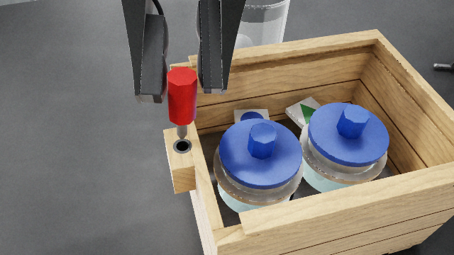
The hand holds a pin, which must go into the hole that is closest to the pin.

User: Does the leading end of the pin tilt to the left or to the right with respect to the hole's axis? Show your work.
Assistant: Leading end at [182, 137]
30 mm back along its center line: [182, 99]
If it were straight, that would be at [178, 100]
The difference has a component of 3.9 px to the right
At about 1.97 px/mm, that's 3.9 / 1.97 = 2.0 mm
Its back end leans asin(2.0 / 30) = 4° that way, so its leading end points to the left
So: left

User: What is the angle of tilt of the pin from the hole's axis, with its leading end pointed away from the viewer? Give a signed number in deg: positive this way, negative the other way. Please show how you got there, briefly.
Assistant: Leading end at [182, 137]
30 mm back along its center line: [182, 99]
If it were straight, that would be at [178, 100]
The difference has a component of 0.9 px away from the viewer
At about 1.38 px/mm, that's 0.9 / 1.38 = 0.7 mm
Its back end leans asin(0.7 / 30) = 1° that way, so its leading end points toward the viewer
So: -1

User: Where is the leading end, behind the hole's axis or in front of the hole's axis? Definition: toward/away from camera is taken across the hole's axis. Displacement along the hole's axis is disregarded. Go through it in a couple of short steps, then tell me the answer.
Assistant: Leading end at [182, 137], hole at [182, 146]
Gap along the axis ≈ 3.1 mm
Pushed straight in, it lands at [182, 140]
Its miss has a component of 5.1 px away from the viewer
Scale that way ≈ 1.36 px/mm
Offset = 5.1 / 1.36 = 3.7 mm
So: behind

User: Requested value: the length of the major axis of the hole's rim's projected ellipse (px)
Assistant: 13 px

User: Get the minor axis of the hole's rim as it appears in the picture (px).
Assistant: 10 px

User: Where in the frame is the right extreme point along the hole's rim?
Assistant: [188, 145]

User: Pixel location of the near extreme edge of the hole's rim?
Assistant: [183, 151]

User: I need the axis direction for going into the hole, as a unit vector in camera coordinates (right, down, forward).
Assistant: [-0.03, 0.65, 0.76]

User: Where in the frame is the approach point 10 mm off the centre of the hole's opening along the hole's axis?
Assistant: [181, 135]

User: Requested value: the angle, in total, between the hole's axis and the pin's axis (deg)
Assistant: 4°
